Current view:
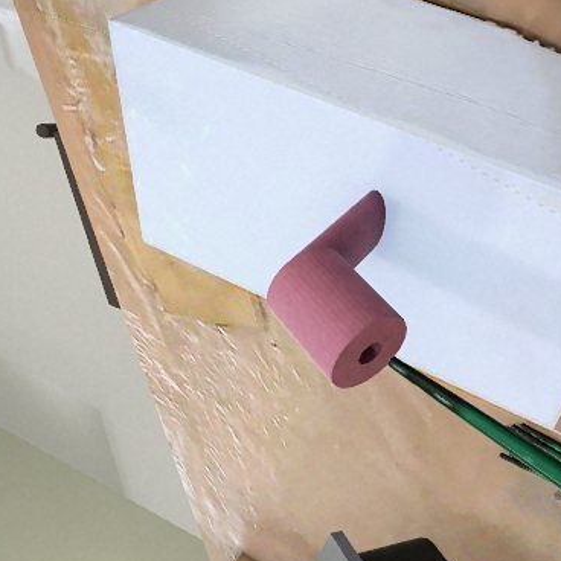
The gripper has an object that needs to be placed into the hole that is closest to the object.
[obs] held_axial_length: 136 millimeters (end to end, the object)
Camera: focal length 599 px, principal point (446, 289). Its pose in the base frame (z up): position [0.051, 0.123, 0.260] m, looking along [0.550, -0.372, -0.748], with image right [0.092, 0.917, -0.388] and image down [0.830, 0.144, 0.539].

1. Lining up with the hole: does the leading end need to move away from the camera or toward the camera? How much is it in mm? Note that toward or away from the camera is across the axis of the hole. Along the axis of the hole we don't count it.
2.9 mm away
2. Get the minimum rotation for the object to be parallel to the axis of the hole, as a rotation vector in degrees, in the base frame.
[13, -4, -2]
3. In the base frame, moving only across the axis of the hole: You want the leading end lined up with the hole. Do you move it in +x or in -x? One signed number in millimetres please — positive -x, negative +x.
-3.5
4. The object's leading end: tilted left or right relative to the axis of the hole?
left
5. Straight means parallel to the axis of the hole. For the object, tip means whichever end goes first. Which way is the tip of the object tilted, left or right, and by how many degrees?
Left, 12 degrees
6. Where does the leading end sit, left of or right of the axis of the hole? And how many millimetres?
2.7 mm right
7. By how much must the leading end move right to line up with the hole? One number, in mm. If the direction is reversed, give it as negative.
-2.7
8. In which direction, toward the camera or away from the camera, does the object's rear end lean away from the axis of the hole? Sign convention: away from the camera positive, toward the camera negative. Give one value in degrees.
6
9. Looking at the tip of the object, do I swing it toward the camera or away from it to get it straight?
Away
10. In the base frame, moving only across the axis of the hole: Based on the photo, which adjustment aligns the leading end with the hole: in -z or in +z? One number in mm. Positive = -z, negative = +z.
-0.6
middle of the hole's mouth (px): (370, 353)
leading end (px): (388, 359)
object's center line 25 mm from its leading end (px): (458, 406)
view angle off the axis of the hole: 63 deg
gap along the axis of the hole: 7.0 mm
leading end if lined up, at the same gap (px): (384, 368)
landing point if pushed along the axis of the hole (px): (374, 344)
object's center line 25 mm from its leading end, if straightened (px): (444, 419)
